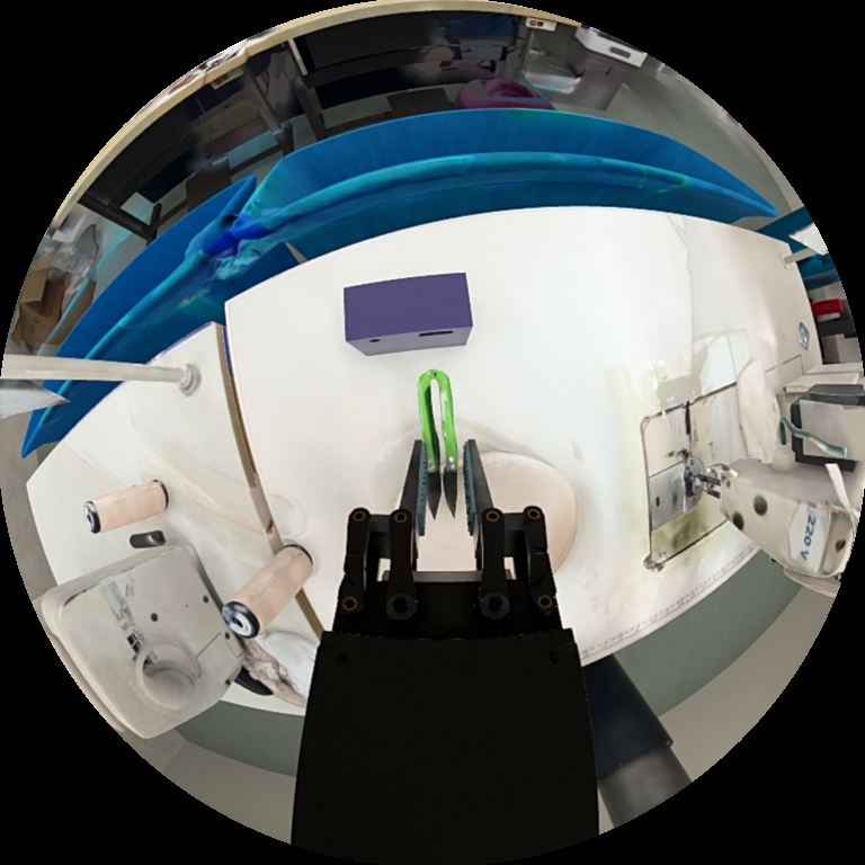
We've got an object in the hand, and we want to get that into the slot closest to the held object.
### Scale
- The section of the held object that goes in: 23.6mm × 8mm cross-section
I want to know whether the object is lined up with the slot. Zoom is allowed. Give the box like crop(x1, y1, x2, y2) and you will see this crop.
crop(340, 300, 600, 560)
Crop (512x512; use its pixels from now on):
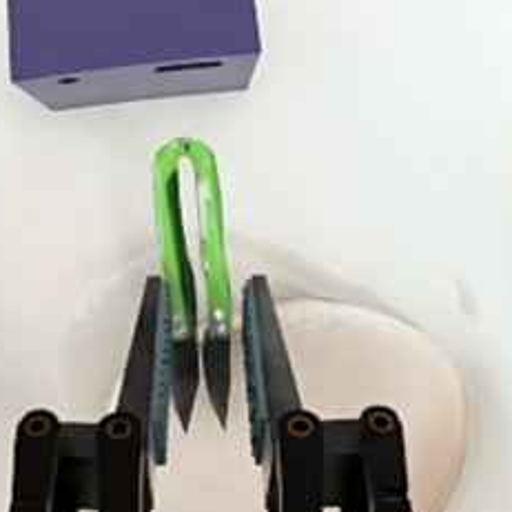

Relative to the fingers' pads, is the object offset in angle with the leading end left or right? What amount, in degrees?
5.0 degrees left

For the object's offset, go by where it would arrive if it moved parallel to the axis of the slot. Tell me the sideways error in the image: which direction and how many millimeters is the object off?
Left, 5 mm

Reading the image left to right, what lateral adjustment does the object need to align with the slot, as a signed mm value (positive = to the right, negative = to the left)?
+5 mm

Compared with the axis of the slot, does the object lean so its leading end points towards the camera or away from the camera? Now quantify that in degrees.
0.2 degrees towards

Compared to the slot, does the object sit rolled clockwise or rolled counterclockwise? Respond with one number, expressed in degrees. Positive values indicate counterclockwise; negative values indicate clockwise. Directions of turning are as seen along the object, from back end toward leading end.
-1.8

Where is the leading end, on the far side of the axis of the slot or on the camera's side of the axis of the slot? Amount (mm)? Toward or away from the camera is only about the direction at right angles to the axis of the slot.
Can't tell exactly from this view: probably between 7 mm to the camera's side and 7 mm to the far side. I'd look again from closer, or from another side.

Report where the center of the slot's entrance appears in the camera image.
(188, 66)

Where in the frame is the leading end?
(181, 137)

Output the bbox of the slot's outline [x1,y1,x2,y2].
[154, 61, 223, 72]

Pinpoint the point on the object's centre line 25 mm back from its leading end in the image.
(188, 210)

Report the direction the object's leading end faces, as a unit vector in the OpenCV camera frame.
[-0.10, -0.99, -0.07]

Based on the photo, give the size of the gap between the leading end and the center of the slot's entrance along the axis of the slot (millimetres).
26

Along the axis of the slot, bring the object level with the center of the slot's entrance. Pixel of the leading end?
(174, 66)

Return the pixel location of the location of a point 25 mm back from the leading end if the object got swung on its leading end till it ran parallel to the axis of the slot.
(188, 210)
